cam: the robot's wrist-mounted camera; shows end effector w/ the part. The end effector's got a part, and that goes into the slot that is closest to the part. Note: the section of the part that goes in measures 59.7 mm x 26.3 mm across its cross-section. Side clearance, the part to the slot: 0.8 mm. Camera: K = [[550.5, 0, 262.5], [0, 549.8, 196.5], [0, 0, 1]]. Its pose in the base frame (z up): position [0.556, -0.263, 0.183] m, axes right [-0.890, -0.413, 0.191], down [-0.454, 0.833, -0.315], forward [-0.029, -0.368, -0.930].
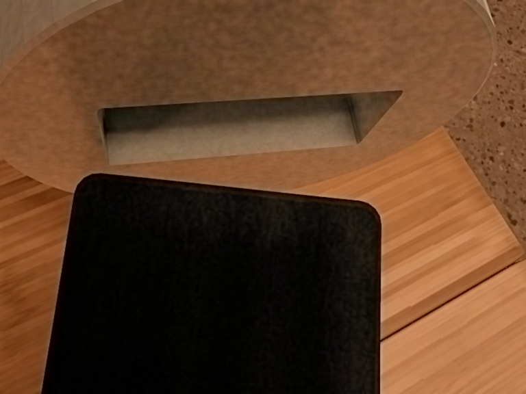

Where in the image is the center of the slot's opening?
[249, 129]
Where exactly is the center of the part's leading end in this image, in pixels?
[228, 199]
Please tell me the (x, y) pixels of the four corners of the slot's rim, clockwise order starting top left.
[95, 108], [405, 89], [358, 144], [107, 165]
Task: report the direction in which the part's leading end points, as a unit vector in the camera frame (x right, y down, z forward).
[0.07, -0.96, 0.27]
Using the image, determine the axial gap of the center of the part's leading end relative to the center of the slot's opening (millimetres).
14
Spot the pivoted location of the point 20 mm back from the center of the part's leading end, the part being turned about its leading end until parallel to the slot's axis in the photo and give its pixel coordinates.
[242, 291]
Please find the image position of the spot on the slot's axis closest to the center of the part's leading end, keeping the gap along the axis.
[259, 188]
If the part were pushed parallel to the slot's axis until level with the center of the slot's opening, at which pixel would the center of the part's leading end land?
[219, 142]
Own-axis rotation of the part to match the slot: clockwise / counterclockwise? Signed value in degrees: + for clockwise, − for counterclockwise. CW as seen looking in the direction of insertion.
5
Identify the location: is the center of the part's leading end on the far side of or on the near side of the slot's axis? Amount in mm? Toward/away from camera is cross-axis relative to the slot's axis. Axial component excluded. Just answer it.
4 mm to the far side
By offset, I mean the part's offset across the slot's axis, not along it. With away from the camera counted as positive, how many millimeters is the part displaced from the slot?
4 mm
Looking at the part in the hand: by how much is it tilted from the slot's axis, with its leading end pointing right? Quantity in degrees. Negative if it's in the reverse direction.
13
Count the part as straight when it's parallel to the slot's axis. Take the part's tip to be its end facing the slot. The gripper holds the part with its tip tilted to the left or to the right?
The tip is tilted to the right.
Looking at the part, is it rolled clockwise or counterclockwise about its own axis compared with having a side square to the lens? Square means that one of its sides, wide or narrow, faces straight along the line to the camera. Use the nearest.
Clockwise
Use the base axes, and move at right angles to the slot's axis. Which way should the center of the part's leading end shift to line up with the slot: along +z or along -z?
+z
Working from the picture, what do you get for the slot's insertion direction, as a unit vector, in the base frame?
[0.57, -0.82, 0.00]
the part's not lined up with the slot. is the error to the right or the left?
to the left
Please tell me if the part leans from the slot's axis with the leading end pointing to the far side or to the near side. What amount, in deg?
1° to the near side
